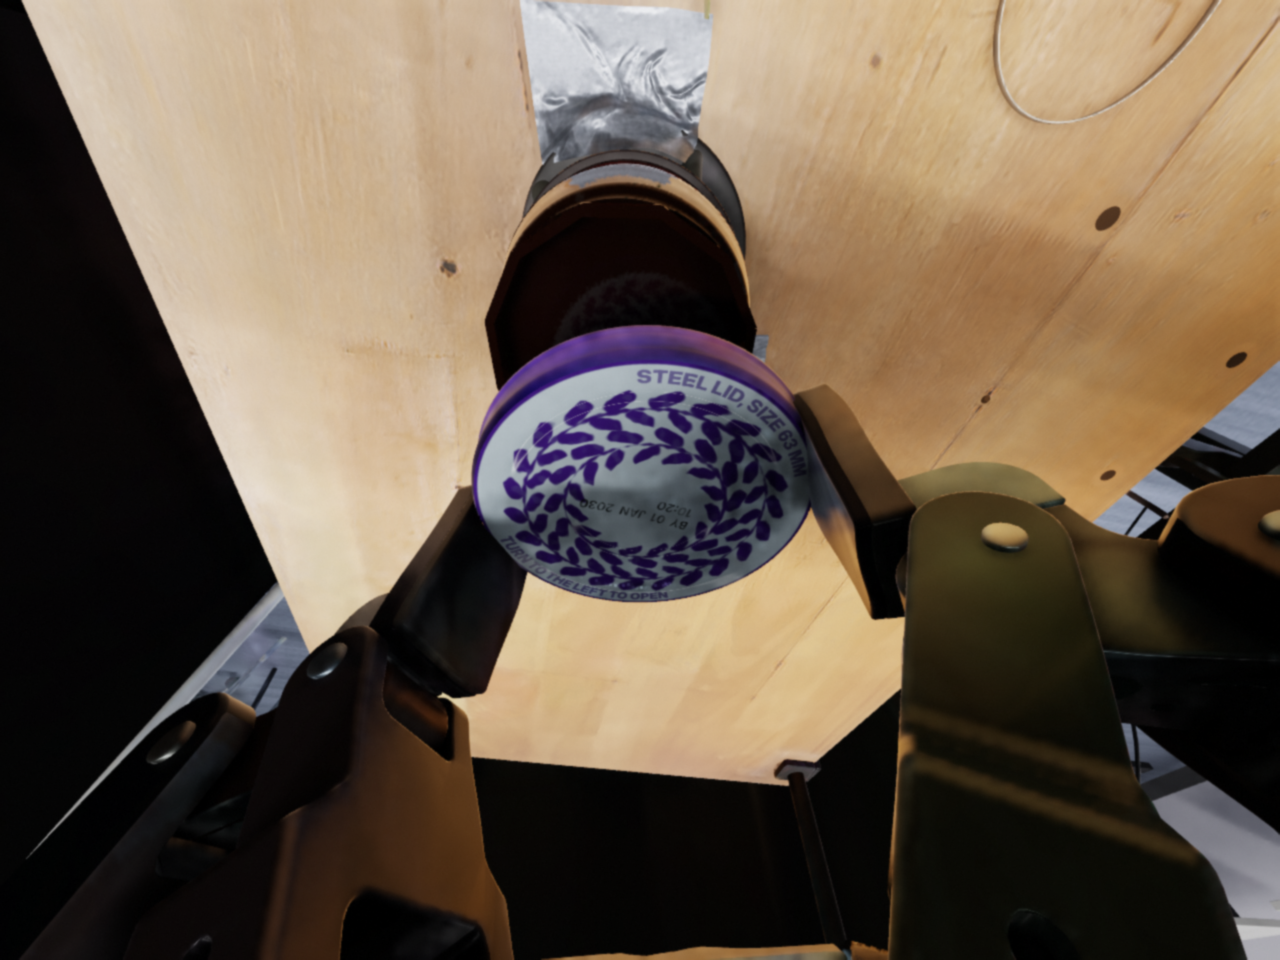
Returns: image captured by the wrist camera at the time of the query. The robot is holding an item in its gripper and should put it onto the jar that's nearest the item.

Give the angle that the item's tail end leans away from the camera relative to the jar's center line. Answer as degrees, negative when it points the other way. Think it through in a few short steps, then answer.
If it were straight, the item would be seen about 36° from end-on
It's seen about 43° from end-on
Its tail end leans 43 - 36 = 7° farther from the camera, so its leading end points closer to the camera
=> 7
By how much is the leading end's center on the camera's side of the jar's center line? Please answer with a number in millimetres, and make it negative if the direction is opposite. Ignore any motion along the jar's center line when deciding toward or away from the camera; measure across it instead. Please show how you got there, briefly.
Leading end at [643, 481], jar at [621, 360]
Gap along the axis ≈ 21.2 mm
Pushed straight on, it lands at [643, 430]
Its miss has a component of 69.1 px farther from the camera
Scale that way ≈ 3.88 px/mm
Offset = 69.1 / 3.88 = 17.8 mm
=> -17.8
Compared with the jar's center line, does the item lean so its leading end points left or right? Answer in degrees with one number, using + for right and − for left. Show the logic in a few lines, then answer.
Leading end at [643, 481]
10 mm back along its center line: [645, 516]
If it were straight, that would be at [644, 512]
The difference has a component of 1.5 px right
At about 5.23 px/mm, that's 1.5 / 5.23 = 0.3 mm
Its tail end leans asin(0.3 / 10) = 2° that way, so its leading end points left
=> -2
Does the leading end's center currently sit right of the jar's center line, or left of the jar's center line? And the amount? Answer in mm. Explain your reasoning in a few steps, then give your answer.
Leading end at [643, 481], jar at [621, 360]
Gap along the axis ≈ 21.2 mm
Pushed straight on, it lands at [643, 430]
Its miss has a component of 24.7 px right
Scale that way ≈ 4.21 px/mm
Offset = 24.7 / 4.21 = 5.9 mm
=> right, 5.9 mm
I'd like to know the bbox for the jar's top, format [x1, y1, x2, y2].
[484, 203, 753, 468]
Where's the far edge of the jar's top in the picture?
[619, 469]
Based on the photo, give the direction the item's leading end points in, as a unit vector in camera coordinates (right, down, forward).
[-0.02, -0.68, 0.74]
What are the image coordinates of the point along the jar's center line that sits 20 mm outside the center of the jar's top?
[617, 399]
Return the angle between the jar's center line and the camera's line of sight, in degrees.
21 deg
